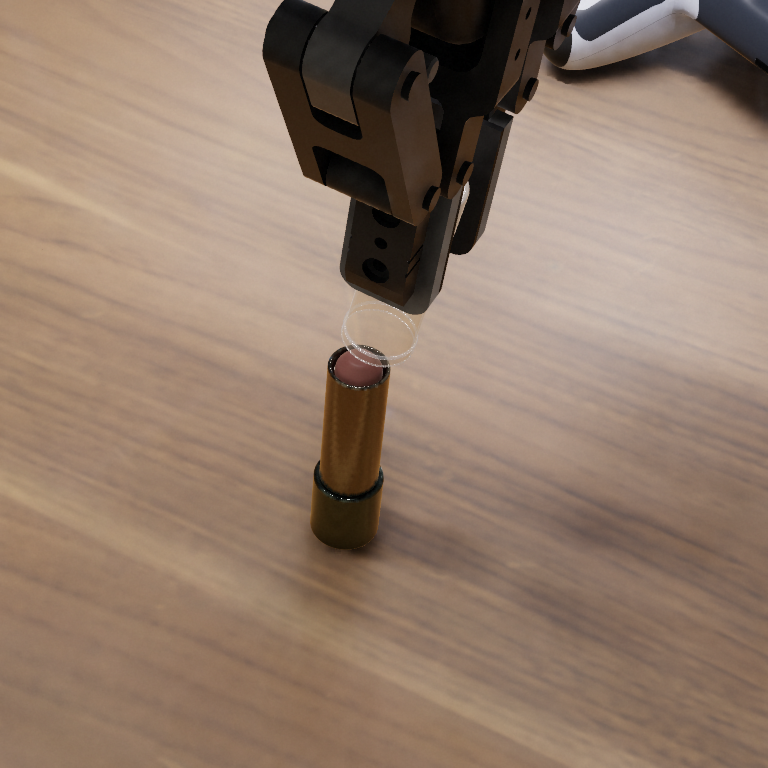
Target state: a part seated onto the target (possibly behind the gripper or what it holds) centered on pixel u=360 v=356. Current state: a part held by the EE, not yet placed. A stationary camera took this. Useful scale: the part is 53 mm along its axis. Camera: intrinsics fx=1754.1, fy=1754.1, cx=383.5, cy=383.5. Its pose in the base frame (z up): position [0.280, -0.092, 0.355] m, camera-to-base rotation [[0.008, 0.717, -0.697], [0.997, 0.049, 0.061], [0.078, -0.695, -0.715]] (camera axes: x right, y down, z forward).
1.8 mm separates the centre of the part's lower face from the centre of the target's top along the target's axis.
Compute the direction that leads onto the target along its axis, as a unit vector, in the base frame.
[0.00, 0.00, -1.00]

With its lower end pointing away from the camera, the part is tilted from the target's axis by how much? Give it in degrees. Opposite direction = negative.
3

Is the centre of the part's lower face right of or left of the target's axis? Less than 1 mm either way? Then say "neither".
Right

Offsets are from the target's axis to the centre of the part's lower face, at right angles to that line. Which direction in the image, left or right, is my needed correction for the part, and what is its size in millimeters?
Left, 3.7 mm

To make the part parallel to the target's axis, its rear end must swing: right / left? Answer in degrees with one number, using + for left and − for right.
9

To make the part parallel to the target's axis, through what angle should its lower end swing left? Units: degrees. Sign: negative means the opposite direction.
-9

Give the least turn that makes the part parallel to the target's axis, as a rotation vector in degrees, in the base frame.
[8, -4, 0]

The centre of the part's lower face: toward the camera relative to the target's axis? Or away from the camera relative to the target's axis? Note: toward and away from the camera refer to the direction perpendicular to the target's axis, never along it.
Away

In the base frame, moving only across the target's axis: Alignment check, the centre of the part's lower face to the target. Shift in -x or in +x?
+x

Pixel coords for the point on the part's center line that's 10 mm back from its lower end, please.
[387, 310]

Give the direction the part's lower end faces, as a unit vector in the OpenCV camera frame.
[-0.22, 0.63, 0.75]

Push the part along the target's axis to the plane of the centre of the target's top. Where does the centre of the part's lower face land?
[377, 343]
